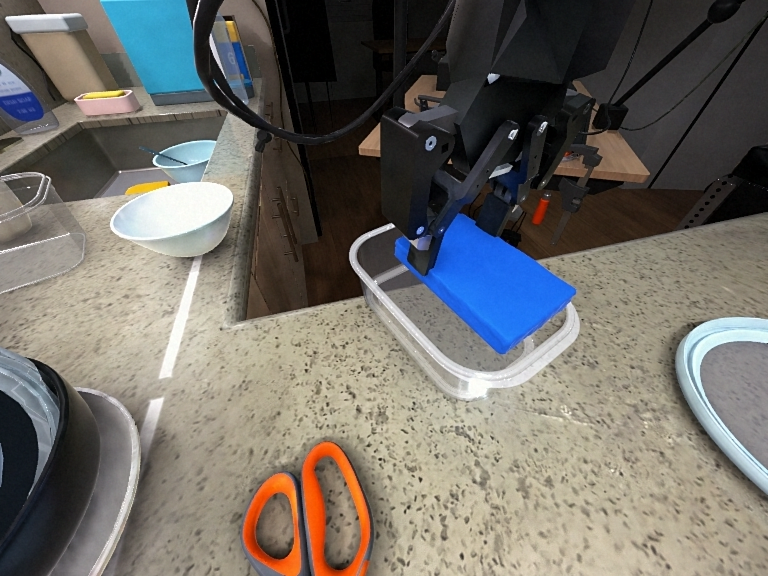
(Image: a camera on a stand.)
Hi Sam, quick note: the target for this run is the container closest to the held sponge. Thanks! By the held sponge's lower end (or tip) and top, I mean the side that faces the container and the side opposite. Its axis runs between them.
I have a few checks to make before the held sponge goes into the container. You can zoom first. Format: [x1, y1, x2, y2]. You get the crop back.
[290, 80, 750, 540]
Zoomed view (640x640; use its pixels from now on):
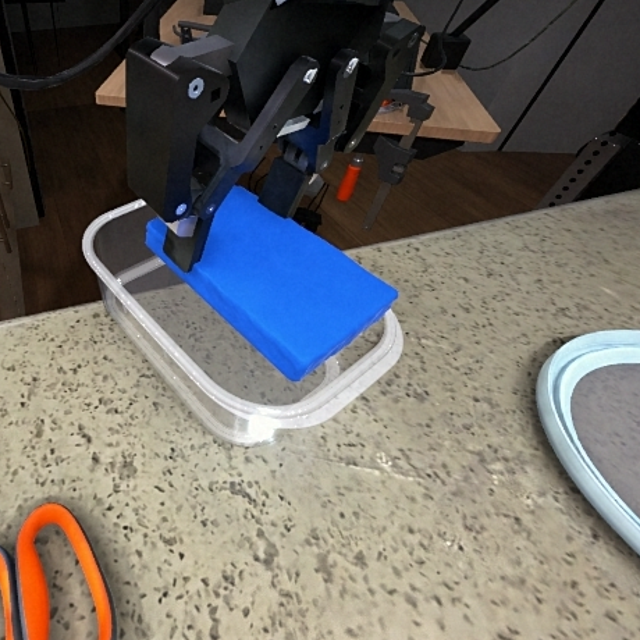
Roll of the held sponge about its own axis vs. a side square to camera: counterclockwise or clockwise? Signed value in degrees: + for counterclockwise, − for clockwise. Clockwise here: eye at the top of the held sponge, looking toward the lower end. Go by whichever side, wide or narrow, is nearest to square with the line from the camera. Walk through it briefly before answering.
Across its lower end, its midline runs from (189, 222) to (344, 348)
Square to the camera, that would run from (160, 246) to (366, 311)
So it's rolled about 31° clockwise
=> -31
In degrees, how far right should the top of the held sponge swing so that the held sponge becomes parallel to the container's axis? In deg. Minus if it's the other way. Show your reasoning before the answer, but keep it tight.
Lower end at (255, 276)
10 mm back along its center line: (260, 263)
If it were straight, that would be at (259, 263)
The difference has a component of 0.8 px right
At about 1.95 px/mm, that's 0.8 / 1.95 = 0.4 mm
Its top leans asin(0.4 / 10) = 2° that way, so its lower end points left
=> -2
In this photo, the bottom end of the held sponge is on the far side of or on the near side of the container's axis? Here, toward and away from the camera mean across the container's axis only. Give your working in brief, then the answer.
Lower end at (255, 276), container at (223, 269)
Gap along the axis ≈ 14.8 mm
Pushed straight in, it lands at (250, 294)
Its miss has a component of 19.1 px to the near side
Scale that way ≈ 1.14 px/mm
Offset = 19.1 / 1.14 = 16.8 mm
=> near side
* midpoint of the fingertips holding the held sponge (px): (224, 245)
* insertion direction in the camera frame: [0.02, 0.70, 0.72]
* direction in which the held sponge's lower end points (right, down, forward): [-0.02, 0.68, 0.73]
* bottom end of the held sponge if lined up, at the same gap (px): (227, 250)
